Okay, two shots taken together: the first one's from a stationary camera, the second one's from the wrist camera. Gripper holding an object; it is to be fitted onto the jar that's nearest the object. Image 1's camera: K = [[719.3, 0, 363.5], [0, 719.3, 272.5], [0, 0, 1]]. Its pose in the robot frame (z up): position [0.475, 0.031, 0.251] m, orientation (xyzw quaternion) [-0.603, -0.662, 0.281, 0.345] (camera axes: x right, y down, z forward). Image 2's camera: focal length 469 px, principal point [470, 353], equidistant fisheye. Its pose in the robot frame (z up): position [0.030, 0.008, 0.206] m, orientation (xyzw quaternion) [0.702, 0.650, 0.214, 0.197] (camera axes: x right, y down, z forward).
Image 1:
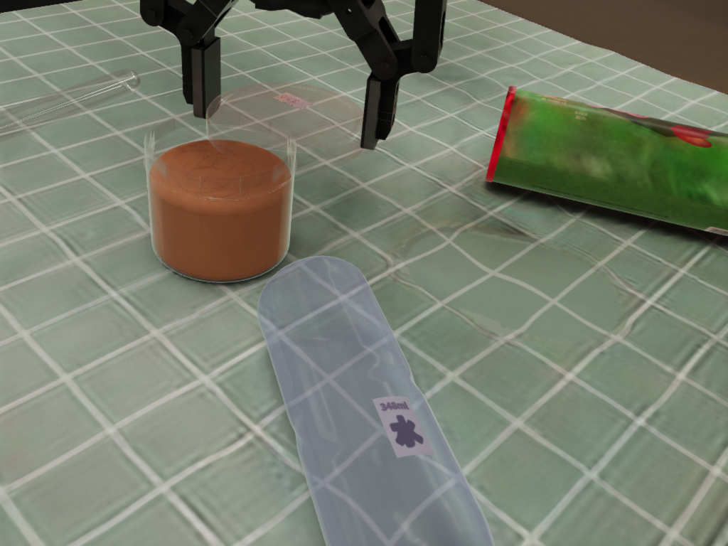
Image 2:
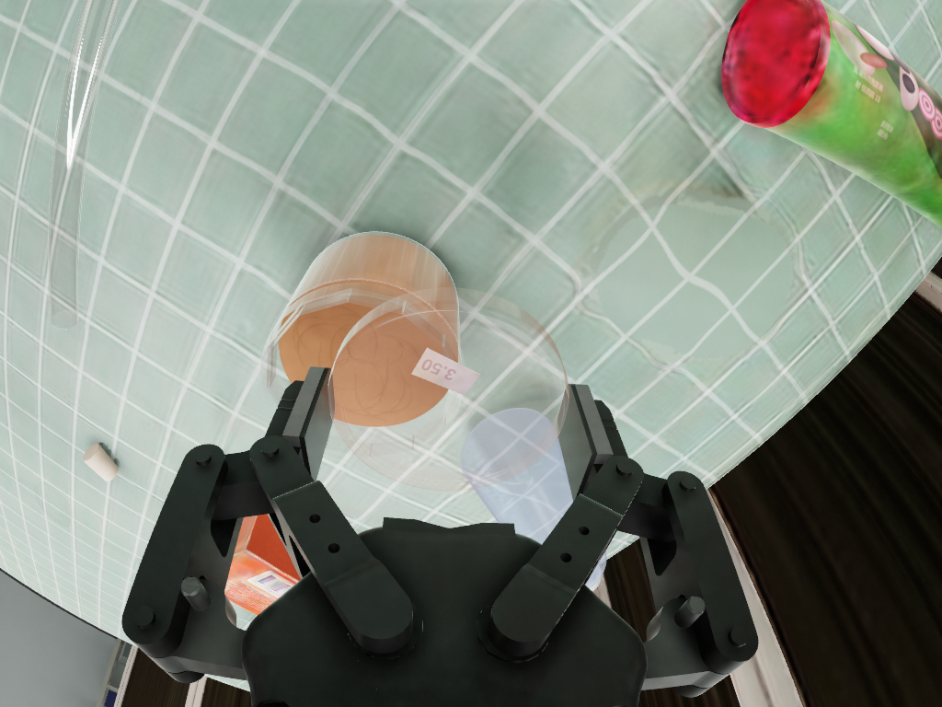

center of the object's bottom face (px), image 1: [287, 132]
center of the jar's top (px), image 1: [221, 141]
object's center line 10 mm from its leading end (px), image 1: [288, 115]
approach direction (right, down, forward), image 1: [-0.12, 0.79, 0.60]
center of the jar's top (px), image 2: [359, 388]
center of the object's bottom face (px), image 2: [448, 394]
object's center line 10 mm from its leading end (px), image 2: [448, 412]
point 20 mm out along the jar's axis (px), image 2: [351, 424]
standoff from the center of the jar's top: 8.9 mm
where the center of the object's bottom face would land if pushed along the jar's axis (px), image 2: [448, 378]
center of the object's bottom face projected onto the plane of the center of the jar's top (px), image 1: [286, 148]
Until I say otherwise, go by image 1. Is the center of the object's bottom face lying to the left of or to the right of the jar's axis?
right
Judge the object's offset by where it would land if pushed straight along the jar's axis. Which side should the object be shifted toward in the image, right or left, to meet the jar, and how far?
Left, 33.8 mm
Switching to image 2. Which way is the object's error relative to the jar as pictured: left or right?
Right
